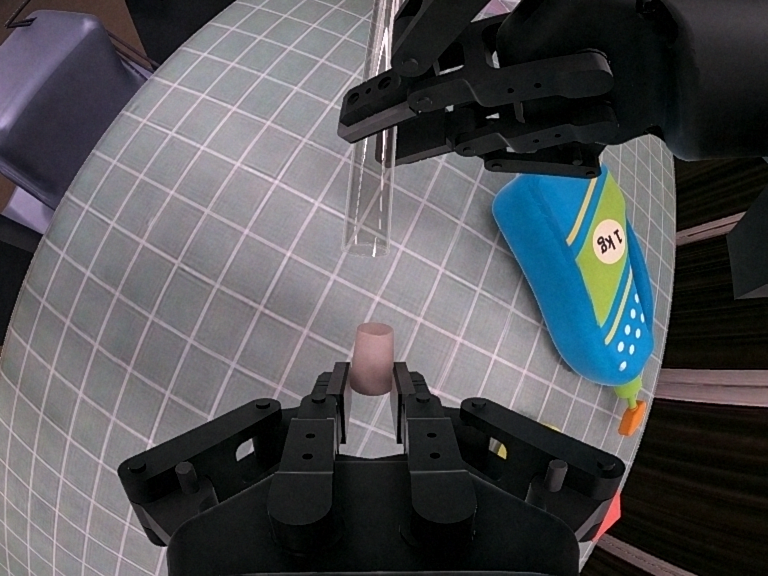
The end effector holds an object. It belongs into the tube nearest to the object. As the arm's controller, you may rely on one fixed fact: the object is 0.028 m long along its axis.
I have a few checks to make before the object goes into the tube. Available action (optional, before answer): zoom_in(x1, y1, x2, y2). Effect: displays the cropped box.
zoom_in(270, 200, 470, 400)
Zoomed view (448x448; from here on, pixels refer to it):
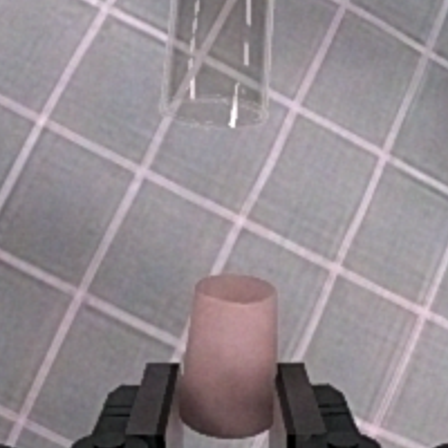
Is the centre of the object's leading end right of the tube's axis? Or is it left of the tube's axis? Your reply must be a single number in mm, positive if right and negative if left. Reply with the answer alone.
6.4
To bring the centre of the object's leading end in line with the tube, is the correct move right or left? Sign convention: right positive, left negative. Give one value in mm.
-6.4
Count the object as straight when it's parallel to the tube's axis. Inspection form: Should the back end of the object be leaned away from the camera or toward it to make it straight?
The back end should be leaned 23° toward the camera.
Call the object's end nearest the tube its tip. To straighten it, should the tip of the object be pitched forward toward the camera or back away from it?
The tip should be pitched back away from the camera.
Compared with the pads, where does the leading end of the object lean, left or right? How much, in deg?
4° right
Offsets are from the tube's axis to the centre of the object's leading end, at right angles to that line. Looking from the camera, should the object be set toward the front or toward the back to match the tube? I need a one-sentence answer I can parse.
It should be set toward the front.
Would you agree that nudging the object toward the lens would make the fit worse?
No
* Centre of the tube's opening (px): (213, 116)
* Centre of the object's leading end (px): (236, 287)
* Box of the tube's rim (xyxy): [165, 102, 260, 128]
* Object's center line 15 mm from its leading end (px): (231, 359)
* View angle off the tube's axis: 75°
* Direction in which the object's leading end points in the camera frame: [0.08, -0.97, -0.24]
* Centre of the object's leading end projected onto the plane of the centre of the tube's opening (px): (246, 134)
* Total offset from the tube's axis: 13.1 mm
